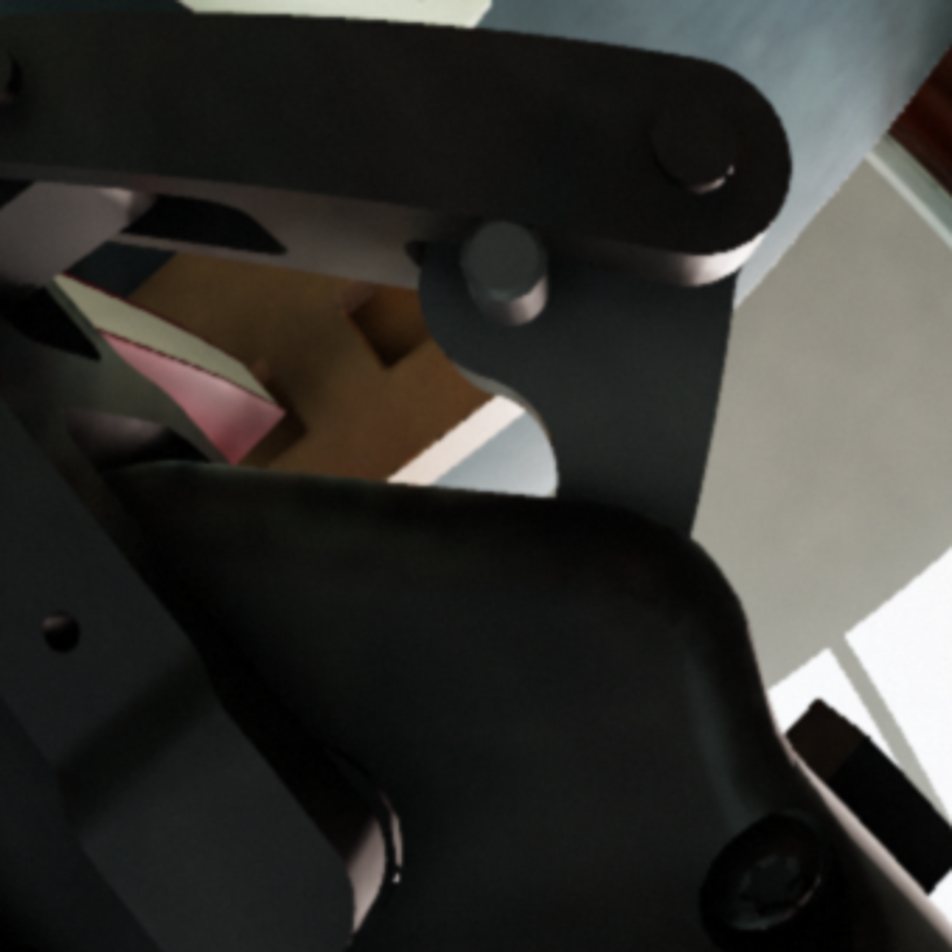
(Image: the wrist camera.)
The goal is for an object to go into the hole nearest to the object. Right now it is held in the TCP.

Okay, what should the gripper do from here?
Twist the object 8 degrees clockwise, as seen from its tail end. Shift the object 2.7 mm farther from the camera. Then slide it straight in.
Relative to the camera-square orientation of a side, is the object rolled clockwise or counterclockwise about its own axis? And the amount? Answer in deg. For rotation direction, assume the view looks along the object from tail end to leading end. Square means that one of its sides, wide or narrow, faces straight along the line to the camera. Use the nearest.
clockwise, 25 degrees
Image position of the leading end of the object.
[215, 434]
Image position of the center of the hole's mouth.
[227, 440]
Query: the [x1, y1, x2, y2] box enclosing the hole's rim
[152, 357, 310, 523]
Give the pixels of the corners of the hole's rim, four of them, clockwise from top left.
[152, 446], [262, 357], [310, 432], [192, 523]
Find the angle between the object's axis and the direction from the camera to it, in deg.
31 degrees
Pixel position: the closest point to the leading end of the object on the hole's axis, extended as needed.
[206, 431]
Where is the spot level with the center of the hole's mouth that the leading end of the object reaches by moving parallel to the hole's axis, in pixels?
[236, 443]
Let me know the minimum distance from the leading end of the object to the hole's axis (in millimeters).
2.7 mm
